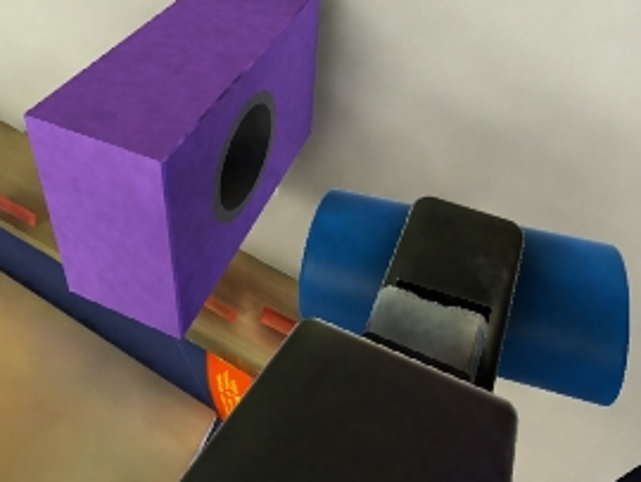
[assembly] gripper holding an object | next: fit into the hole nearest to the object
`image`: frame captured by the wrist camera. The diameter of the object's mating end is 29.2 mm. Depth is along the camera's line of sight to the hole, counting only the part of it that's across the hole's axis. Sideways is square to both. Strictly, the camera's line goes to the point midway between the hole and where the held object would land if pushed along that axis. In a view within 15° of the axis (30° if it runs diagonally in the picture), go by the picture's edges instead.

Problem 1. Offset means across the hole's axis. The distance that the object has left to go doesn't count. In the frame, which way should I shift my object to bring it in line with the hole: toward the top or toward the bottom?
top
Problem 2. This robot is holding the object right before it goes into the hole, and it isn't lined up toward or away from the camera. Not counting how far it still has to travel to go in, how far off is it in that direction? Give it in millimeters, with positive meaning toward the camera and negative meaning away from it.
+24.6 mm
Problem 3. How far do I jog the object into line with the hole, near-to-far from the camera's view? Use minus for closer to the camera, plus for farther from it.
+24.6 mm
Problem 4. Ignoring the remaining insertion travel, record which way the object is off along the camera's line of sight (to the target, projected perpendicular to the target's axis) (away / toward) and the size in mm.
Toward, 24.6 mm
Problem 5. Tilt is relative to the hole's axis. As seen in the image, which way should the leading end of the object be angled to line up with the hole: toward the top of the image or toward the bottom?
top
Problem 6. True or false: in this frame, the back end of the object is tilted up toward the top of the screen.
True
